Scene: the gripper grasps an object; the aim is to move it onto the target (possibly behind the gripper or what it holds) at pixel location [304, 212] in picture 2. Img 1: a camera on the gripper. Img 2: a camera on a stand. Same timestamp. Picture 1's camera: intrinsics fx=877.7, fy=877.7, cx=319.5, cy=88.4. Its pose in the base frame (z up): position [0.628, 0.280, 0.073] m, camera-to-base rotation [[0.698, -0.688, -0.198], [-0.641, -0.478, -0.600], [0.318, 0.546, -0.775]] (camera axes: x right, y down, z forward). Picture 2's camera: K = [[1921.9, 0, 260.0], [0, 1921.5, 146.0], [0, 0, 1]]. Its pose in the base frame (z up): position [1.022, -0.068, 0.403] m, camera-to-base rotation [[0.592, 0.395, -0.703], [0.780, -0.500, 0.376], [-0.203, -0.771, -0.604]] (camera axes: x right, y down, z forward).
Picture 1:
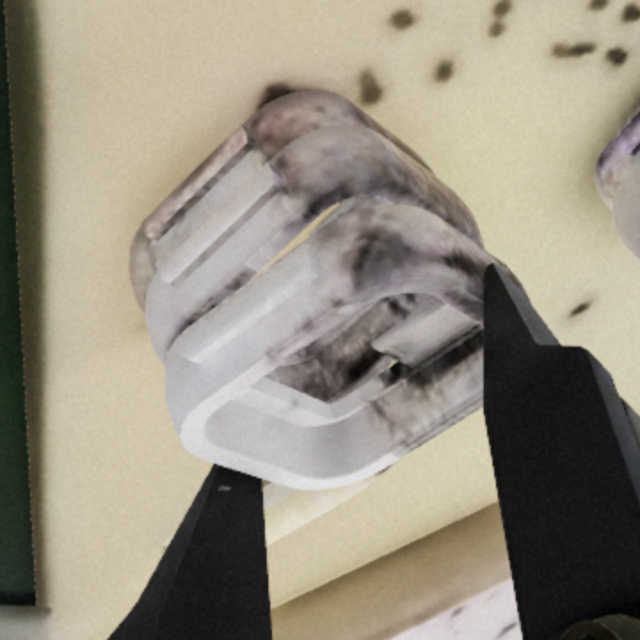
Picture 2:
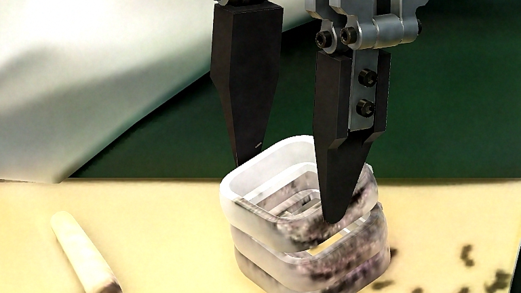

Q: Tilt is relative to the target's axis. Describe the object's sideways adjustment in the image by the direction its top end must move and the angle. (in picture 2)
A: Right, 4°

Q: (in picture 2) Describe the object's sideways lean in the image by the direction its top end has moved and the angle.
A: Left, 4°

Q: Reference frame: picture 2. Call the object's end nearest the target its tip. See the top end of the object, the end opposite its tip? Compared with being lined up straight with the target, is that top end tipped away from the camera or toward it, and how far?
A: Away from the camera, 7 degrees.

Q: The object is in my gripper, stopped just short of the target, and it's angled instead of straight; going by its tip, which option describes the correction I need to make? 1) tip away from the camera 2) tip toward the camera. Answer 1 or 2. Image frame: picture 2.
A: 1

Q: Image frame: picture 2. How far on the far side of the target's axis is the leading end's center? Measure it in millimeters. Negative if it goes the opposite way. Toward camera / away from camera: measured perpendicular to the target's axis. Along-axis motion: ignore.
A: -0.8
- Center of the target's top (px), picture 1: [331, 311]
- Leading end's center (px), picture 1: [345, 328]
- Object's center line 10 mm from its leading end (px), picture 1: [362, 386]
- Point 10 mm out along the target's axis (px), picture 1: [354, 361]
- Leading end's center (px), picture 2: [301, 205]
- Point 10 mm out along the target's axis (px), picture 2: [298, 189]
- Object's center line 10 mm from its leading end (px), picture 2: [293, 181]
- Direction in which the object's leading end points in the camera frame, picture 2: [0.28, 0.82, 0.50]
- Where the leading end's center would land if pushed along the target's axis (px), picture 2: [303, 213]
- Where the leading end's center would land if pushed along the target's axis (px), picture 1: [337, 310]

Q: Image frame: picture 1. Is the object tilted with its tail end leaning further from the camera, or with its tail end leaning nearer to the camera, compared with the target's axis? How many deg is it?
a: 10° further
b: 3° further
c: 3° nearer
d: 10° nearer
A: b

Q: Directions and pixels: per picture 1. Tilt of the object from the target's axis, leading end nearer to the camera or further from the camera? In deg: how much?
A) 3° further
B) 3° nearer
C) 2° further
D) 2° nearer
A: B
